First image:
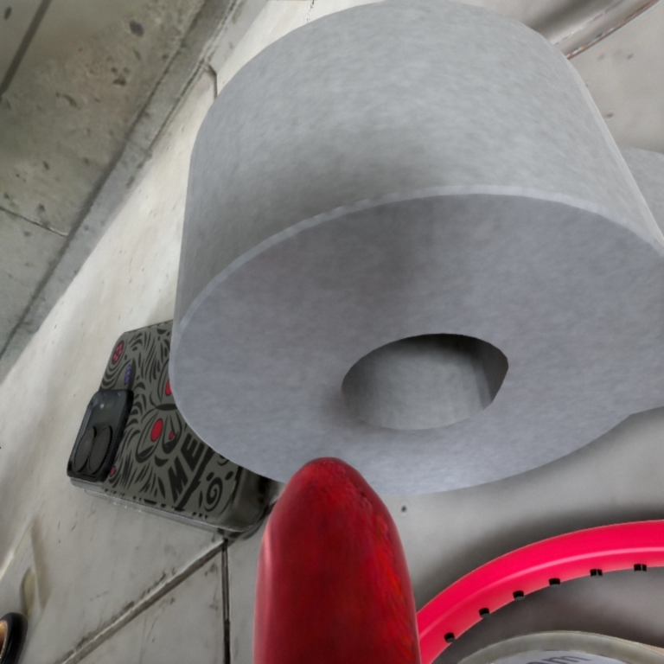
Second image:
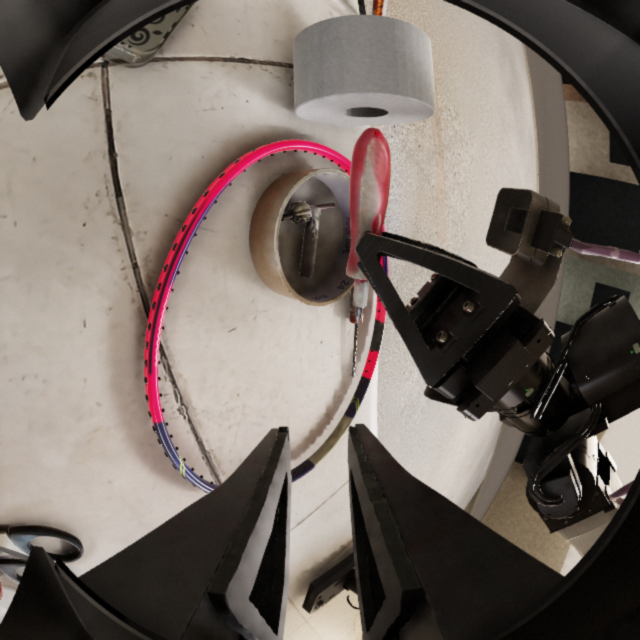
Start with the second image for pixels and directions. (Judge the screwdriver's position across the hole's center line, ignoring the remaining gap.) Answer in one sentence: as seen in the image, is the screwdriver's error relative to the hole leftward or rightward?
Its error is rightward.

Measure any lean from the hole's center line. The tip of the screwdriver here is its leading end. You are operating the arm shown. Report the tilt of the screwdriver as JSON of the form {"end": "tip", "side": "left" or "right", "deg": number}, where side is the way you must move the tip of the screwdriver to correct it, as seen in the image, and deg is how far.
{"end": "tip", "side": "left", "deg": 4.1}

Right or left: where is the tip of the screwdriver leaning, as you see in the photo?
right

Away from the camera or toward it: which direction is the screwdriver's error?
Toward the camera.

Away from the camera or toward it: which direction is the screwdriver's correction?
Away from the camera.

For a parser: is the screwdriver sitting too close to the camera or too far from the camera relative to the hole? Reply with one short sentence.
It is too close to the camera.
